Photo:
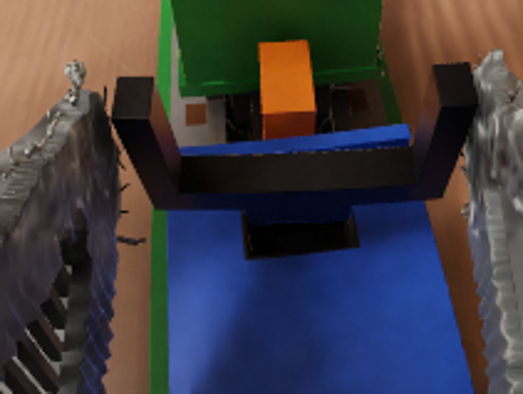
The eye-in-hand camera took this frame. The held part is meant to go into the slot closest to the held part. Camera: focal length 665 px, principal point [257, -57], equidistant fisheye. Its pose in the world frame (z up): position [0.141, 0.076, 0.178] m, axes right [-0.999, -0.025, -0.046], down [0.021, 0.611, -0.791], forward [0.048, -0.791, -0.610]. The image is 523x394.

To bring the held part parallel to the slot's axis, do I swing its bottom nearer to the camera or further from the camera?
Nearer
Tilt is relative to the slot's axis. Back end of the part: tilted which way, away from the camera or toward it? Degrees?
Toward the camera, 7°
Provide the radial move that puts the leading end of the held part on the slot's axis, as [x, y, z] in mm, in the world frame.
[-0.2, 0.0, 0.0]
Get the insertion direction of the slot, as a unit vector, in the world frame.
[0.00, 0.00, -1.00]
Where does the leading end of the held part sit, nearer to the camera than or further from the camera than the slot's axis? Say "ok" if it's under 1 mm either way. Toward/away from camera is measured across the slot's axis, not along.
ok
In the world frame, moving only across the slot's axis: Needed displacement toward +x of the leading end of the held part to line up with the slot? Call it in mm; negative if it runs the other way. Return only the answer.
0
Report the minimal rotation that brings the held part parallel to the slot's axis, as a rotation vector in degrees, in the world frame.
[7, -1, 0]
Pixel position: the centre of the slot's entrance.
[299, 229]
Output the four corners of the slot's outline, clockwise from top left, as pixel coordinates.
[246, 215], [346, 204], [354, 243], [249, 255]
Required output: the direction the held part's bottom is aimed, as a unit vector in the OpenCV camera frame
[0.07, 0.72, 0.70]
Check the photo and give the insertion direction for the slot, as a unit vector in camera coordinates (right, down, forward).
[0.05, 0.79, 0.61]
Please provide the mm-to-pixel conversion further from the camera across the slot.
4.1
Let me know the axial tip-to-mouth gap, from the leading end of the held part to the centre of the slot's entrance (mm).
10 mm
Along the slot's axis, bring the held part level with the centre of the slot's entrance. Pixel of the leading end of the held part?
[298, 230]
